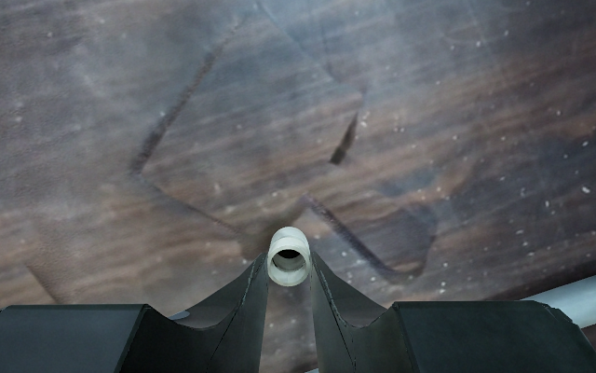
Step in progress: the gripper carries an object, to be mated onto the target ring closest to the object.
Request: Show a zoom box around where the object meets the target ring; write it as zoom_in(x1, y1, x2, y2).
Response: zoom_in(240, 200, 340, 300)
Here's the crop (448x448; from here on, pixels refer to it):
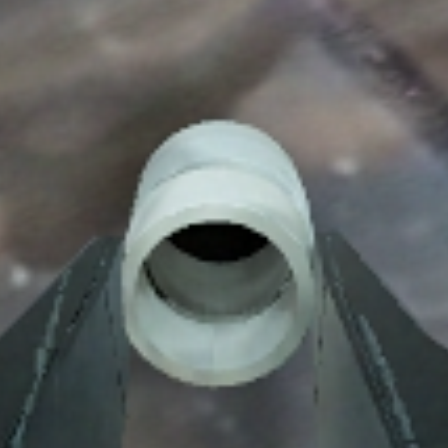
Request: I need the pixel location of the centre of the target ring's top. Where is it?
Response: (220, 246)
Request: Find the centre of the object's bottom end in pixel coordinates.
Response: (218, 254)
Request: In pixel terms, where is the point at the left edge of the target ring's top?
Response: (127, 243)
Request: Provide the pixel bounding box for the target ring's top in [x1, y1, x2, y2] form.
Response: [127, 156, 313, 334]
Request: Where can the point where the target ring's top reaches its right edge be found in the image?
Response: (313, 248)
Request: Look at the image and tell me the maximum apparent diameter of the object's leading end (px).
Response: 188
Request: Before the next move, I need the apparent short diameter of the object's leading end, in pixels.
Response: 173
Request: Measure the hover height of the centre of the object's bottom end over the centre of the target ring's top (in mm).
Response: 2
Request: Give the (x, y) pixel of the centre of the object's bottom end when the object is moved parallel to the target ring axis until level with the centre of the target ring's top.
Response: (218, 248)
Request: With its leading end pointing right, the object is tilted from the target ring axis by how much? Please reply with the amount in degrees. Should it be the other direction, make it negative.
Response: 1
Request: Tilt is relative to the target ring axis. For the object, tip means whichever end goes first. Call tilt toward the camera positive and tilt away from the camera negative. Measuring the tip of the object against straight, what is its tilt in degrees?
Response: +4°
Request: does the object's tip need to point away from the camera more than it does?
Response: yes
